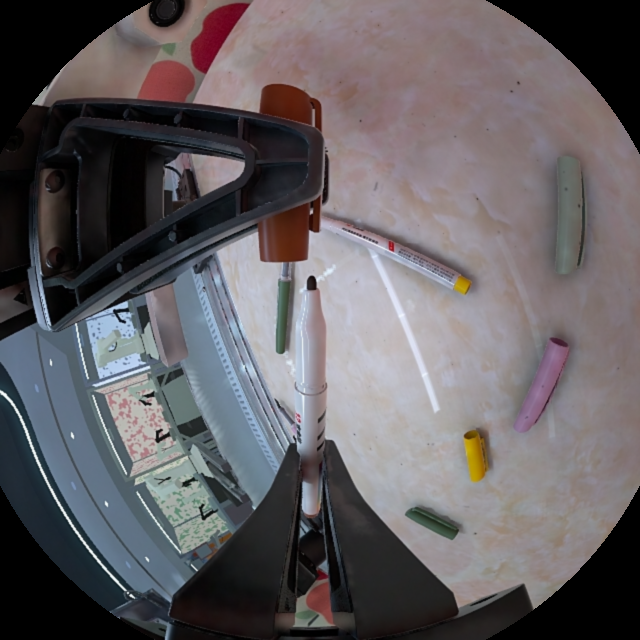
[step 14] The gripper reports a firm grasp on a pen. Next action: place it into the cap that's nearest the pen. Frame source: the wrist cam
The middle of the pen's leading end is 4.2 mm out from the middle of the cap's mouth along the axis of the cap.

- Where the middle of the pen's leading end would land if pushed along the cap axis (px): [311, 258]
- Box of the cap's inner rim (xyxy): [263, 257, 304, 262]
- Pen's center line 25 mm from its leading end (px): [310, 363]
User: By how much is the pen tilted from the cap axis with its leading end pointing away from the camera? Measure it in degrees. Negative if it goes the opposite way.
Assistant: -4.5
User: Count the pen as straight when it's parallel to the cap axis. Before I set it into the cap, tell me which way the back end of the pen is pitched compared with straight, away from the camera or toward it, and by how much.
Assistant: Away from the camera by 4.5°
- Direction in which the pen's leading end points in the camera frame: [0.02, -0.91, -0.41]
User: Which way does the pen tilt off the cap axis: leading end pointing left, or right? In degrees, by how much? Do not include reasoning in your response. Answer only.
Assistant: 0.5° right
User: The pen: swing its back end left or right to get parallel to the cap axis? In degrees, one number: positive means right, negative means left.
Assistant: 0.5
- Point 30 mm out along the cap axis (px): [288, 376]
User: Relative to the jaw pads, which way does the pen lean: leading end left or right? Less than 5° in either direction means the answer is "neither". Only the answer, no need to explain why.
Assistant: neither
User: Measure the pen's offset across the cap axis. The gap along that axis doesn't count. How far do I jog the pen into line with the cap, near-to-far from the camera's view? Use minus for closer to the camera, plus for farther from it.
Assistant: -3.2 mm
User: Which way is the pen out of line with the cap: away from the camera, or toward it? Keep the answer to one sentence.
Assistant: It is out of line away from the camera.
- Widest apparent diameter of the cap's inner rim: 42 px
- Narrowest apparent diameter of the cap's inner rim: 4 px
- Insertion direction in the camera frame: [0.01, -0.94, -0.34]
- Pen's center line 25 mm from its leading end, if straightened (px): [312, 367]
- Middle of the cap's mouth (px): [284, 259]
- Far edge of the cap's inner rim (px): [285, 257]
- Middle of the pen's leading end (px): [311, 275]
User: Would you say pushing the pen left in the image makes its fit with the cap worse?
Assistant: No
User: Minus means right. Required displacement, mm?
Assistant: 6.3 mm
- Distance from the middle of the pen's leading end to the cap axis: 7.1 mm
